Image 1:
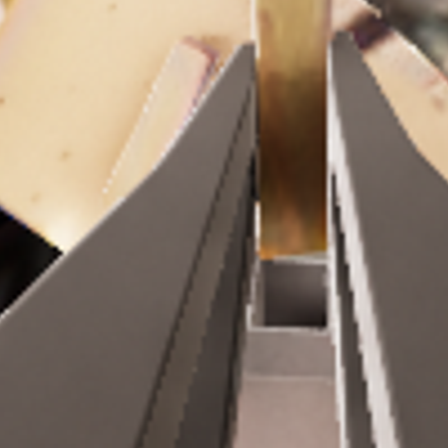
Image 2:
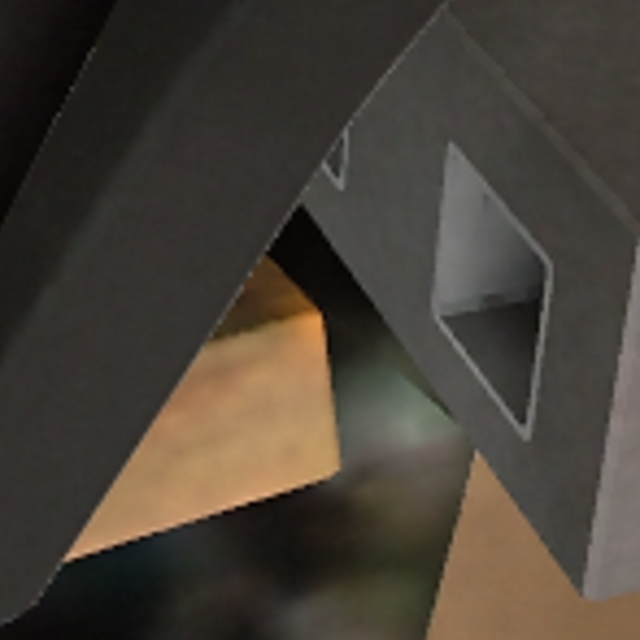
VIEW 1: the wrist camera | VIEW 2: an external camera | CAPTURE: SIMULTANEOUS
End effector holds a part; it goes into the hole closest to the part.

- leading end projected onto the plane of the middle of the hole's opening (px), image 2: (487, 315)
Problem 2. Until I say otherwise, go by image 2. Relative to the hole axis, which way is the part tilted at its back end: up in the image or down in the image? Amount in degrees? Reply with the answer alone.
5.8° down
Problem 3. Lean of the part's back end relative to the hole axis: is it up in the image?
no
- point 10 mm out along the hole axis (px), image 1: (292, 245)
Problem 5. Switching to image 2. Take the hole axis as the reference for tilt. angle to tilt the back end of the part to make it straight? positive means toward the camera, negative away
+2.7°
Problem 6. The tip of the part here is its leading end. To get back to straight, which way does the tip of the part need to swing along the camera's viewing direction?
Away from the camera
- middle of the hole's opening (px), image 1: (291, 293)
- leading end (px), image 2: (296, 351)
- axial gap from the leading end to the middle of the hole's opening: 11.2 mm
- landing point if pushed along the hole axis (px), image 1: (291, 283)
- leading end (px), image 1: (292, 230)
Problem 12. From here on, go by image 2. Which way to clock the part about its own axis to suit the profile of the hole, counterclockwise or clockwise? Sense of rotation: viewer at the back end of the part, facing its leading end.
clockwise
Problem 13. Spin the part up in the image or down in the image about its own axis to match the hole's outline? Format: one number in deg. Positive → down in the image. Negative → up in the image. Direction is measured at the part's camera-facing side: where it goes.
9.9
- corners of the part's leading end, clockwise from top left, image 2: (247, 230), (325, 311), (346, 477), (270, 387)
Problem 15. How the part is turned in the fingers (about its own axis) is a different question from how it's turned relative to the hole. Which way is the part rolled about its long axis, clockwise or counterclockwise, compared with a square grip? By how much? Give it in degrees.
6.3° counterclockwise
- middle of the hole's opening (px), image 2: (488, 290)
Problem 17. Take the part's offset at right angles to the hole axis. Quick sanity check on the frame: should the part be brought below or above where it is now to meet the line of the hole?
Above
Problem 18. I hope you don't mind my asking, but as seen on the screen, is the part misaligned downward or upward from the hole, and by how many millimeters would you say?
Downward, 1.3 mm
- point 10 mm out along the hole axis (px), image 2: (318, 322)
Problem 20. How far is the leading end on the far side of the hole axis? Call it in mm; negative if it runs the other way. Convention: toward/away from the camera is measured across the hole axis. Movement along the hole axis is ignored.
0.8
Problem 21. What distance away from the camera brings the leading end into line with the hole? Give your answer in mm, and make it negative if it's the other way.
-0.8
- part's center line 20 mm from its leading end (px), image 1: (292, 118)
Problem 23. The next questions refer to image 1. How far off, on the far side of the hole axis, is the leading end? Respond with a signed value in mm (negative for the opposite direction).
1.6
